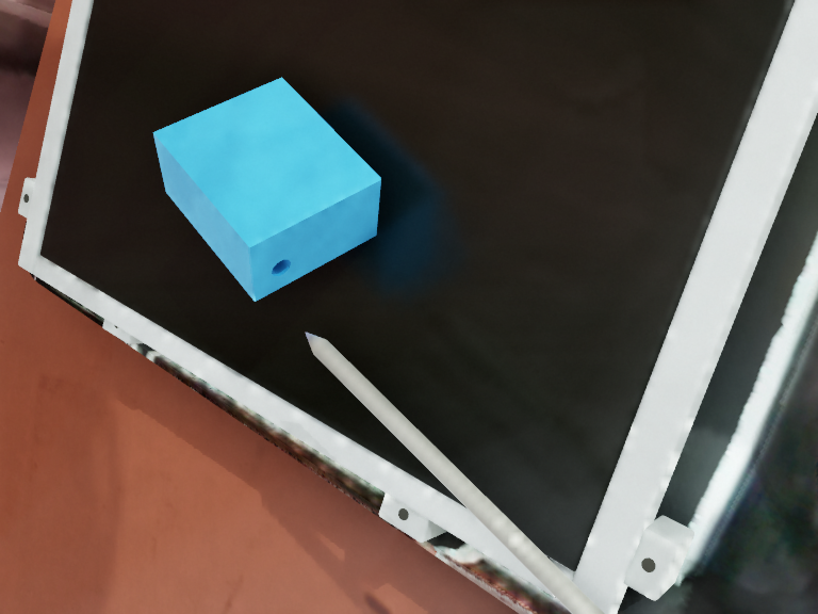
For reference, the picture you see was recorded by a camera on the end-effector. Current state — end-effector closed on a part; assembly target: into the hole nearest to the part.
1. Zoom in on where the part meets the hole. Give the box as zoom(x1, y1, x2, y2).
zoom(180, 210, 400, 430)
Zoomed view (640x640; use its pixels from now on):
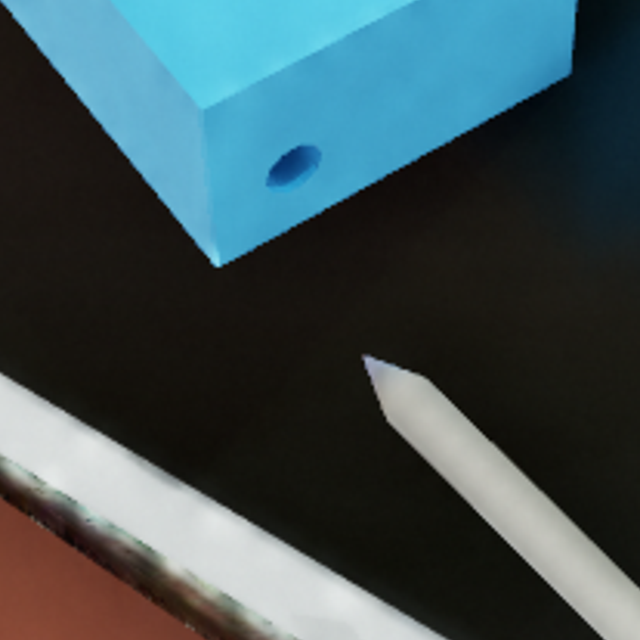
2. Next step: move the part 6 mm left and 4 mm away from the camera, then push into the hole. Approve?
No. That move goes the wrong way. Tilt the part's back end 5 degrees left, pivoting on its leading end. Shift the part 6 mm right and 4 mm away from the camera. Then slide it straight in.
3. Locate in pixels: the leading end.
[361, 353]
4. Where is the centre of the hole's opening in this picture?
[293, 169]
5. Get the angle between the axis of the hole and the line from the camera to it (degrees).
59
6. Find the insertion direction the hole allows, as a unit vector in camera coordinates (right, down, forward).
[-0.62, -0.67, 0.40]
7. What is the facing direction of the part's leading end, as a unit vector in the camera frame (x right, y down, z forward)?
[-0.69, -0.63, 0.37]
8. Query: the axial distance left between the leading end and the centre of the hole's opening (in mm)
20
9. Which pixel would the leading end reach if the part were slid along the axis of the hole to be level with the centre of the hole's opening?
[227, 190]
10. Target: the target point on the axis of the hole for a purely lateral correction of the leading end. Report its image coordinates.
[428, 328]
